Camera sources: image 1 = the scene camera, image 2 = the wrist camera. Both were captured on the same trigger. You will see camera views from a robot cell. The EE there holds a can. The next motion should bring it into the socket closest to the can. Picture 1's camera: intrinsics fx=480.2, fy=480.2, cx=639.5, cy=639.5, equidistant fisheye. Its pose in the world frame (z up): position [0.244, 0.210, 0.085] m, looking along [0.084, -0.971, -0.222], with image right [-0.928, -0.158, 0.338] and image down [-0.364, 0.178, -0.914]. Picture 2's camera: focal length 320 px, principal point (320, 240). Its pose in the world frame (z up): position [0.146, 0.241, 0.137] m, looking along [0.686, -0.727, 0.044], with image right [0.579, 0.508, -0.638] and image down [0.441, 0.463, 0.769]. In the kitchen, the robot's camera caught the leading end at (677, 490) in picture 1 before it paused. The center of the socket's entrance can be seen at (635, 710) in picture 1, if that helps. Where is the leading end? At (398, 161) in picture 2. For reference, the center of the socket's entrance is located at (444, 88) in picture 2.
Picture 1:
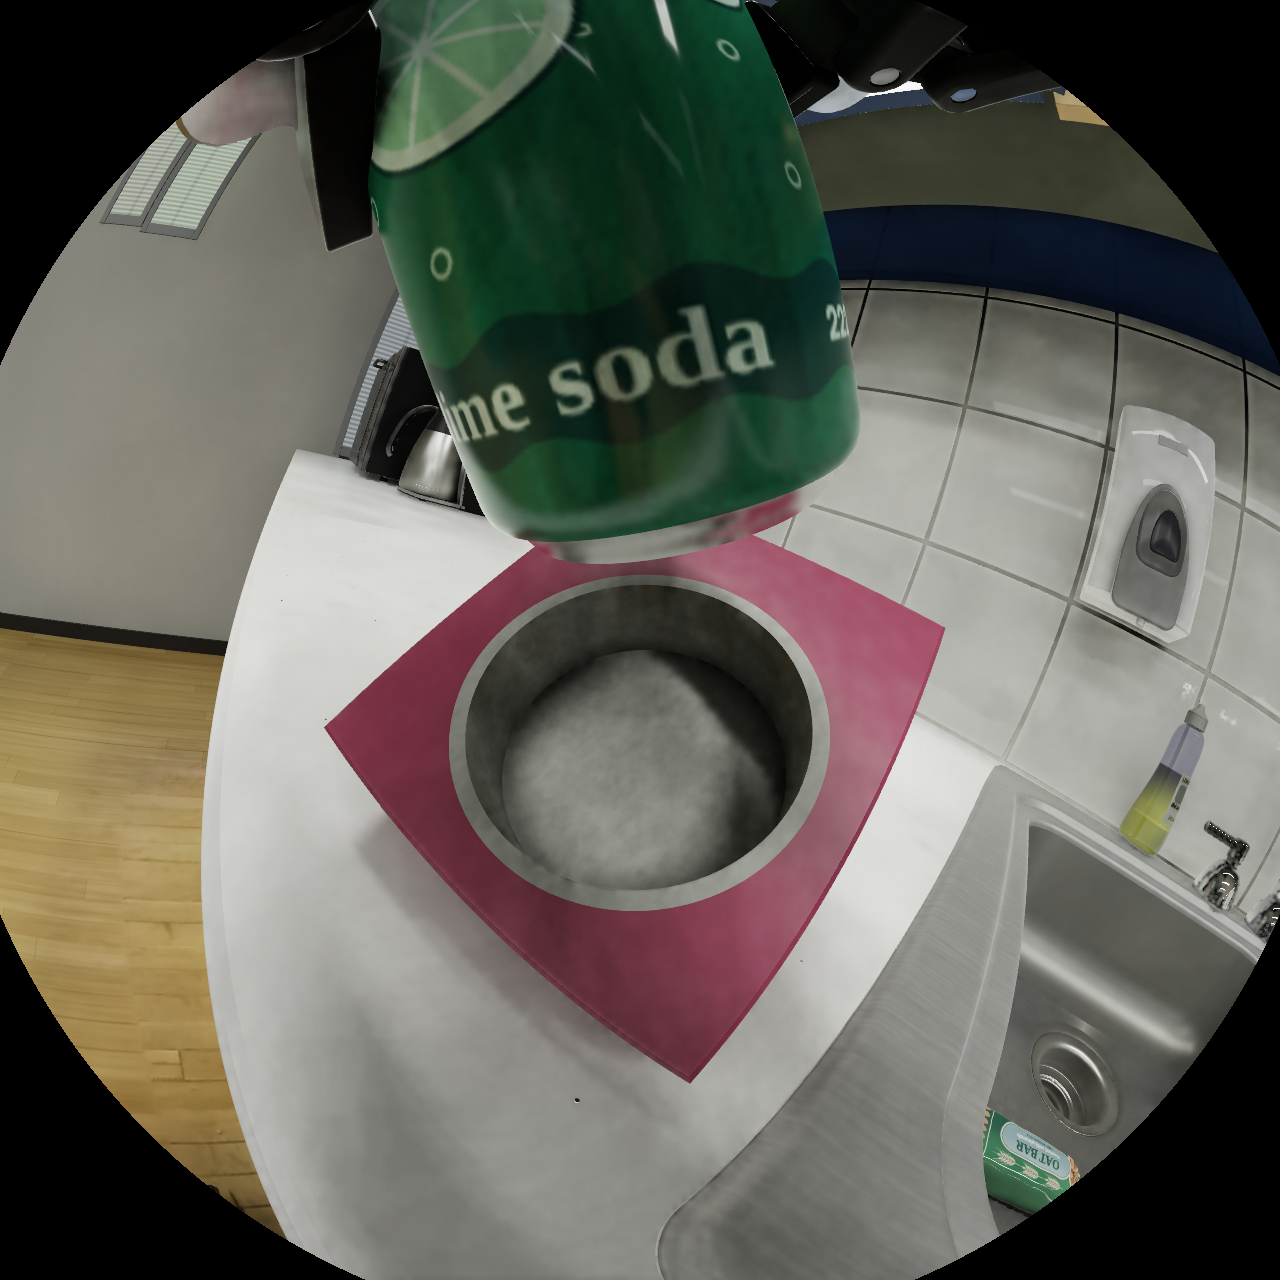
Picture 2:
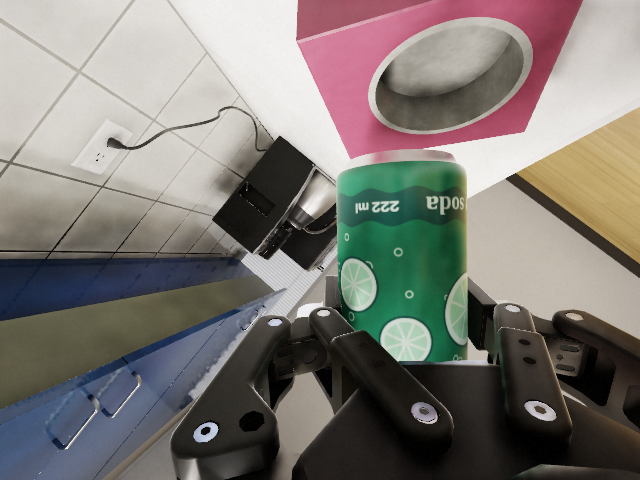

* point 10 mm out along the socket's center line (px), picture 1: (631, 677)
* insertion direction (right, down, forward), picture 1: [0.06, 0.63, 0.77]
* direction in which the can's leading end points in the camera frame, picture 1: [0.26, 0.78, 0.57]
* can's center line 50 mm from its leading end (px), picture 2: (399, 267)
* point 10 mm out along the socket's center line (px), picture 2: (446, 107)
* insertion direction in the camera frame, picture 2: [0.01, -0.96, 0.29]
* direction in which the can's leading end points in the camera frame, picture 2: [-0.02, -1.00, -0.03]
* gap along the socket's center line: 28.9 mm
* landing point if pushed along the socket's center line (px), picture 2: (394, 109)
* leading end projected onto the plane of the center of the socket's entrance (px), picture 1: (678, 612)
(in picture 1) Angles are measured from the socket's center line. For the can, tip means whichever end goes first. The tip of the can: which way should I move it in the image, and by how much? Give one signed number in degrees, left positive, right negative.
11.5°
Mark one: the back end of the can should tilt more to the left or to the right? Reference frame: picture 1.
right
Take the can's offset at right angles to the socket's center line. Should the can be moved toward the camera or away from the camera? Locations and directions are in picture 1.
toward the camera
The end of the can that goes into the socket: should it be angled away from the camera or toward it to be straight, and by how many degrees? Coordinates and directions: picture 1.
Away from the camera, 15.0°
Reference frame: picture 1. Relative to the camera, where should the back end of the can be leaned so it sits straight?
Toward the camera
